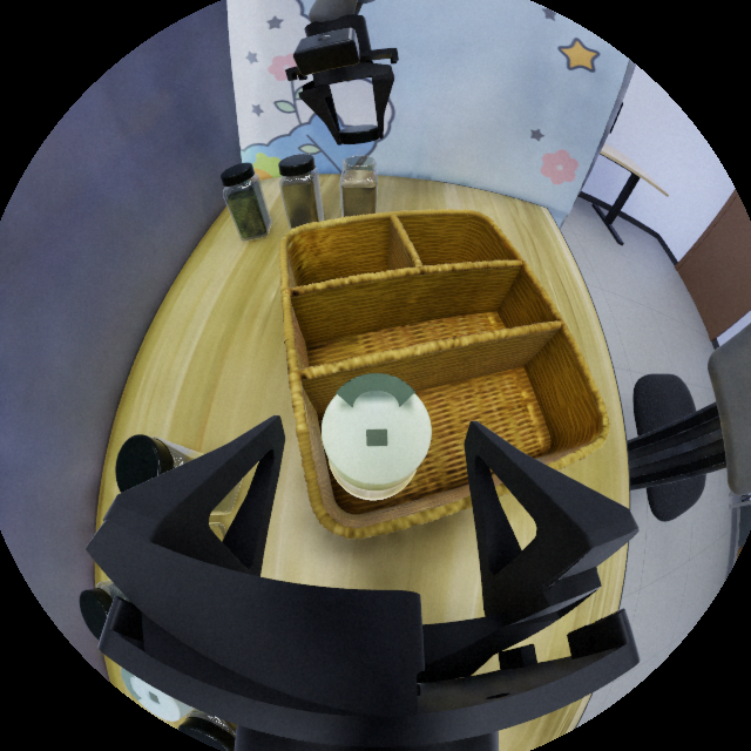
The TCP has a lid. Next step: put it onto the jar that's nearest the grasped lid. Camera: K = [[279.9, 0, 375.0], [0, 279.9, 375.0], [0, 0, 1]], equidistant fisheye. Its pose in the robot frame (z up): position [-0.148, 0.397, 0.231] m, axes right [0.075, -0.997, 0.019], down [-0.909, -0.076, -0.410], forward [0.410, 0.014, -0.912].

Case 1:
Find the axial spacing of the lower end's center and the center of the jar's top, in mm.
24.8 mm
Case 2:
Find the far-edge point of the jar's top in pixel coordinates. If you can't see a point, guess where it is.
[359, 154]
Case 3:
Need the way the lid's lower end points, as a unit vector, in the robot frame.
[-0.05, -0.13, -0.99]
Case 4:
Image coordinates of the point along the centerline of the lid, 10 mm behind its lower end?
[358, 131]
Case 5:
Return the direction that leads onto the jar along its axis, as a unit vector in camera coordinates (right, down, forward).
[-0.02, 0.41, 0.91]
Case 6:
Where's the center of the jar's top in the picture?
[359, 160]
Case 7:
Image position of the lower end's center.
[359, 139]
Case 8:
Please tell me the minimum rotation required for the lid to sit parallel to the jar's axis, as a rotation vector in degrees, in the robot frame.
[7, -3, 0]
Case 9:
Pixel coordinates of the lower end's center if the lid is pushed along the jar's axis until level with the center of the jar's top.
[360, 158]
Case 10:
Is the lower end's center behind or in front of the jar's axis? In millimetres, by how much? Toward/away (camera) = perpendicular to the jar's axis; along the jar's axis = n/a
Hard to tell from this view: somewhere between 2.0 mm behind and 19.0 mm behind. I'd look again from closer, or from another side.
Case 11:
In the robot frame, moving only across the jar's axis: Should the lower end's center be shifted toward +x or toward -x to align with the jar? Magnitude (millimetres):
Hard to tell from this view: somewhere between 10.0 mm -x and 6.0 mm +x. A closer look or another angle would help.
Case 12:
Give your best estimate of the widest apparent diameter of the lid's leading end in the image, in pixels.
41 px
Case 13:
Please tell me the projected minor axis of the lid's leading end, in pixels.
9 px
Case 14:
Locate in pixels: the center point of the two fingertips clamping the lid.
[360, 140]
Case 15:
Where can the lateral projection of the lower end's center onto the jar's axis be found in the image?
[358, 140]
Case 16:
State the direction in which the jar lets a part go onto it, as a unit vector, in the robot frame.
[0.00, 0.00, -1.00]
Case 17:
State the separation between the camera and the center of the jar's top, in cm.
34.0 cm
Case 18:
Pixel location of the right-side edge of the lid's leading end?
[380, 136]
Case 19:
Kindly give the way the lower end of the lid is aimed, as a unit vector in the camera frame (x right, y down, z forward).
[0.10, 0.46, 0.88]
